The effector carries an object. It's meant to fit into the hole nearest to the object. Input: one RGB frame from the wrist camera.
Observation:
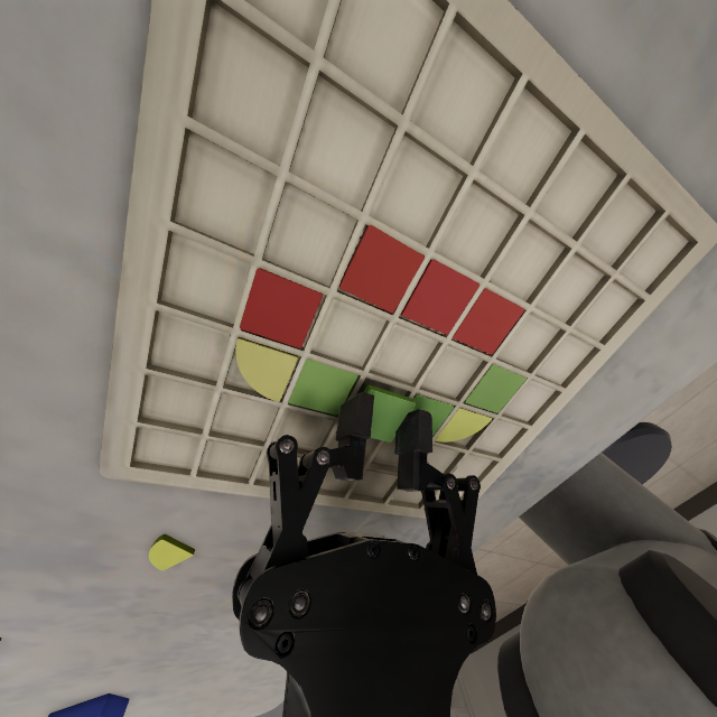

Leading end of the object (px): (379, 412)
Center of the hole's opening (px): (377, 405)
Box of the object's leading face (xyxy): [344, 384, 414, 437]
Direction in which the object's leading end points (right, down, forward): [-0.17, -0.47, 0.87]
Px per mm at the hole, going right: 2.0
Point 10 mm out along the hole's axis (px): (382, 418)
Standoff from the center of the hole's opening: 7.4 mm
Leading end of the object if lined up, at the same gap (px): (380, 415)
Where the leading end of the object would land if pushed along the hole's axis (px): (375, 403)
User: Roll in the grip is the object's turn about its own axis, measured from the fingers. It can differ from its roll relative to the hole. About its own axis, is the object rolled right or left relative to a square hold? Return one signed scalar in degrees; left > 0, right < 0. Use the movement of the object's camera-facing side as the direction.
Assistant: 0
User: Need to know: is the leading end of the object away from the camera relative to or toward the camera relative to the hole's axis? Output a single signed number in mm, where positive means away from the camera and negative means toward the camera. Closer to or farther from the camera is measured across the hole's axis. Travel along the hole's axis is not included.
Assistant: -1.7
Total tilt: 1°
